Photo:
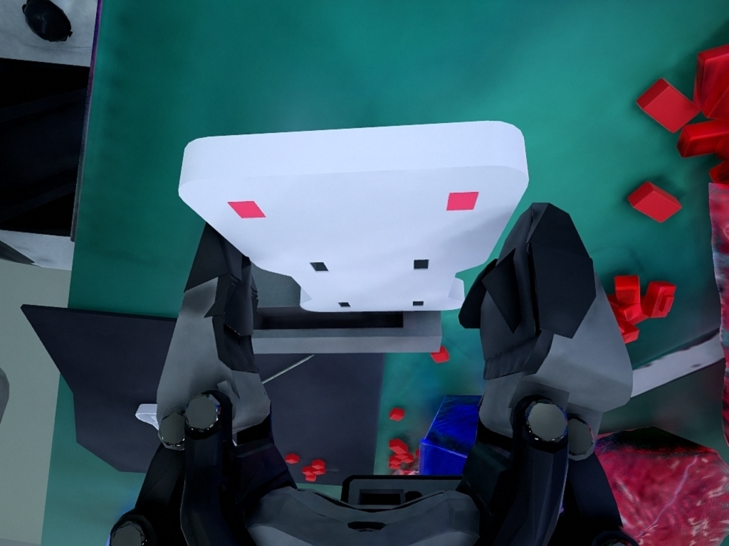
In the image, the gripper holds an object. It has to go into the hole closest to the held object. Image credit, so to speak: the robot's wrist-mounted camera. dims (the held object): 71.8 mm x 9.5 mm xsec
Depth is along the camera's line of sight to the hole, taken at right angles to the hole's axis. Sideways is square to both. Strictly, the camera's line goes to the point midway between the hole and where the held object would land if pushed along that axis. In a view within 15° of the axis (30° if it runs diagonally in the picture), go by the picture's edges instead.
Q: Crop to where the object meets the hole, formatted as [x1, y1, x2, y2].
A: [150, 0, 570, 420]
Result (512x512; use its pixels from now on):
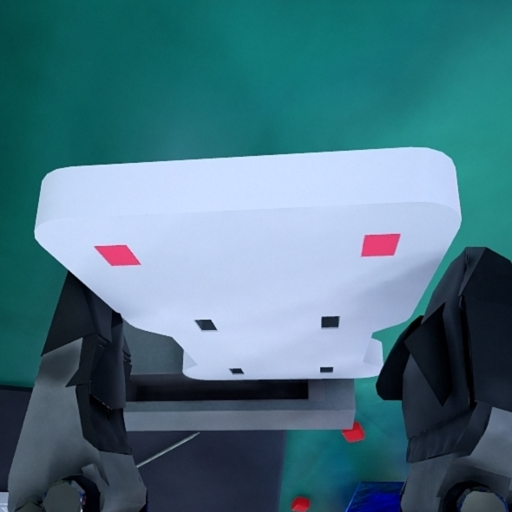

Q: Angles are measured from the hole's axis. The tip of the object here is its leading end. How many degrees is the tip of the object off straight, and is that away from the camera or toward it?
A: 6°, away from the camera

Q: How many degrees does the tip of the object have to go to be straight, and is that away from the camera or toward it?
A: 6°, toward the camera

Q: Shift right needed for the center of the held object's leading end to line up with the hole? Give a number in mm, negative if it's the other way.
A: -28

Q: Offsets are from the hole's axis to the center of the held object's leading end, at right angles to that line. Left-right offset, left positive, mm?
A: -28 mm

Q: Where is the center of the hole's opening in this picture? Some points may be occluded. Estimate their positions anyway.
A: (213, 386)

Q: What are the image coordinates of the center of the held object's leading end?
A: (283, 367)

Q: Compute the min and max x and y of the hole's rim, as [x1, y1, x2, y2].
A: [121, 370, 308, 401]

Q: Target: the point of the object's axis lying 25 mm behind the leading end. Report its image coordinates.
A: (279, 349)

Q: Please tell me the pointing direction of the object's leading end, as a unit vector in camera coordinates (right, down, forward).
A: [0.10, 0.29, 0.95]

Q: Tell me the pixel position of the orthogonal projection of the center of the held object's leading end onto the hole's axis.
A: (212, 384)

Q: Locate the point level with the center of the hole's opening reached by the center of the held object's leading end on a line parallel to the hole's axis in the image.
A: (284, 369)
